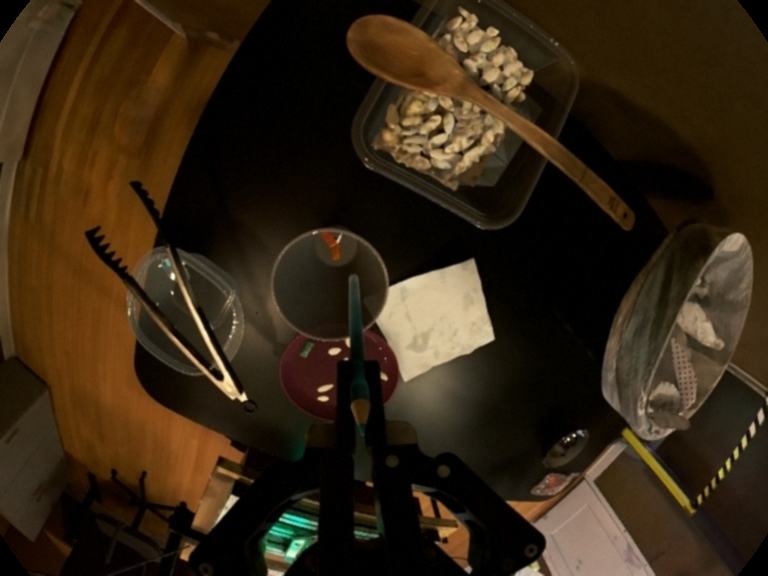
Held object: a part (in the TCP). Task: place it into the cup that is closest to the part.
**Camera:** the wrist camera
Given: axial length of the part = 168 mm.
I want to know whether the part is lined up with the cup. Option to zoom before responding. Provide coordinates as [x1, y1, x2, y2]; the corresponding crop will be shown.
[210, 120, 520, 430]
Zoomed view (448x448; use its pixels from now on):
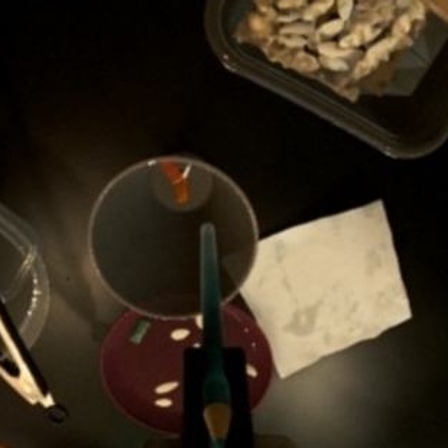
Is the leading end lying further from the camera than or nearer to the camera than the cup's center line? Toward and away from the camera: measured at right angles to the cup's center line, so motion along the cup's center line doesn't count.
Nearer
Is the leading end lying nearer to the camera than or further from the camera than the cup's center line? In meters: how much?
0.0097 m nearer
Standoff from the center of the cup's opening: 0.0004 m
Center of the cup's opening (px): [172, 243]
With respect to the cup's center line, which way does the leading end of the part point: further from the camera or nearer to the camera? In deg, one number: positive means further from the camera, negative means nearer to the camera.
-1
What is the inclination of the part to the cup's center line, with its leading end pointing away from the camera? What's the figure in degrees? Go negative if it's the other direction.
-1
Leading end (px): [207, 228]
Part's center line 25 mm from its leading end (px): [208, 243]
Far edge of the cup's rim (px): [170, 316]
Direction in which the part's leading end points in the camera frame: [-0.10, -0.34, 0.94]
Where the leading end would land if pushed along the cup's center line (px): [207, 228]
